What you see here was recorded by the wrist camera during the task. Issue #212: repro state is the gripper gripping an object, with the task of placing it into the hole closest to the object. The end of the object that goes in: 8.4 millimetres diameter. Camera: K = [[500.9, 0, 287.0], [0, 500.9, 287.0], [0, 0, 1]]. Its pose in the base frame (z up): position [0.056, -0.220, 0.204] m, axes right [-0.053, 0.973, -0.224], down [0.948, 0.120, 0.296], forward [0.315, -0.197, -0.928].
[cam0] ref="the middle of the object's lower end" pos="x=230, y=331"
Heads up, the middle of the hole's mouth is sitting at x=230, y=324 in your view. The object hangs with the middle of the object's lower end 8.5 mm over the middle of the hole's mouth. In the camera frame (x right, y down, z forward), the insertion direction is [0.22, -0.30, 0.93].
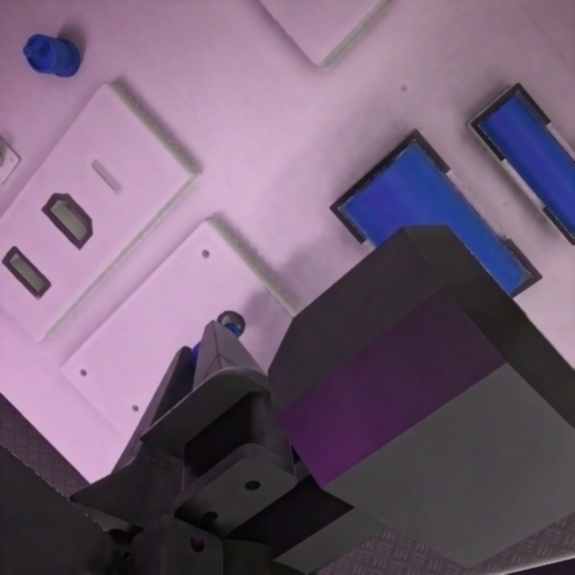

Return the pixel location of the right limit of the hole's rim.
x=240, y=325
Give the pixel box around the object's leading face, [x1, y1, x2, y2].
[221, 322, 240, 341]
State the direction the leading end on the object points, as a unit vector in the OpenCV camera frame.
[0.21, -0.27, 0.94]
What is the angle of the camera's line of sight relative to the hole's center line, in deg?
29
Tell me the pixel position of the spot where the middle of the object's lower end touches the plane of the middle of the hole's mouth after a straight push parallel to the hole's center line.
x=237, y=324
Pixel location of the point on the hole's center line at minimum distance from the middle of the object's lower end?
x=224, y=332
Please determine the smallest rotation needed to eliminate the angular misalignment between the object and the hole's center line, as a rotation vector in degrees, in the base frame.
[1, 1, 0]
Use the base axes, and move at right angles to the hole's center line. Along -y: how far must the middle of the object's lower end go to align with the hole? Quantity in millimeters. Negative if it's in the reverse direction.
+3
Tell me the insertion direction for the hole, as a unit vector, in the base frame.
[0.00, 0.00, -1.00]
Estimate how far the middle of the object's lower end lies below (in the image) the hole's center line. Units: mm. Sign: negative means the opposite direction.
0
